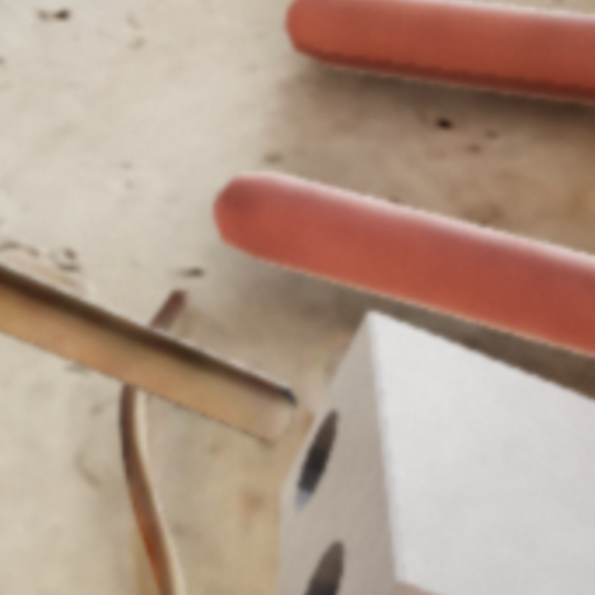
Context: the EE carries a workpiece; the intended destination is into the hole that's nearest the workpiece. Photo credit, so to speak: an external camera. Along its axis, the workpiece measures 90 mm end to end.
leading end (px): (287, 418)
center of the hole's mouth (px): (316, 460)
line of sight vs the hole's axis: 78°
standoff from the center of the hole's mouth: 5.4 mm
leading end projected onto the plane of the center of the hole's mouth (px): (340, 438)
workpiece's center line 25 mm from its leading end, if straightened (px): (31, 319)
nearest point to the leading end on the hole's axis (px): (265, 440)
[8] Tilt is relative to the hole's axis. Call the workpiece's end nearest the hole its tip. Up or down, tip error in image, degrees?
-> Down 2°
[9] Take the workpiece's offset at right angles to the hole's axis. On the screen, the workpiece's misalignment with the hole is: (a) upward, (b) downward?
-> (a) upward
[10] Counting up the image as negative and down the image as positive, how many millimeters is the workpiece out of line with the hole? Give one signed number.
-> -2.7 mm
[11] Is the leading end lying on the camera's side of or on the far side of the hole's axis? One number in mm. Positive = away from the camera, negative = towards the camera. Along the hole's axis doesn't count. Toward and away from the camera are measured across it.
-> -7.0
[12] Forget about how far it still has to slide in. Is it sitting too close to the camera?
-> Yes
